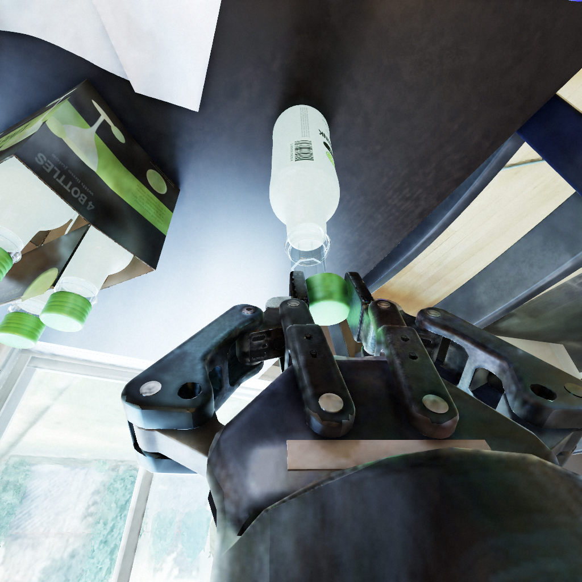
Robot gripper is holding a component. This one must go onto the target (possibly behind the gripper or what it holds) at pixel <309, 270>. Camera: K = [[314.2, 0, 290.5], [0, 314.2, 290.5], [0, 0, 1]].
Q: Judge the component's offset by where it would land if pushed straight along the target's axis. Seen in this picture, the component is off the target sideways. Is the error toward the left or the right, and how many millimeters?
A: Toward the right, 7.4 mm
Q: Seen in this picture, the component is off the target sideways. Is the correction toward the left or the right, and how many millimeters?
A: Toward the left, 7.4 mm
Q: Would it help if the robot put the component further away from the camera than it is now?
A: No
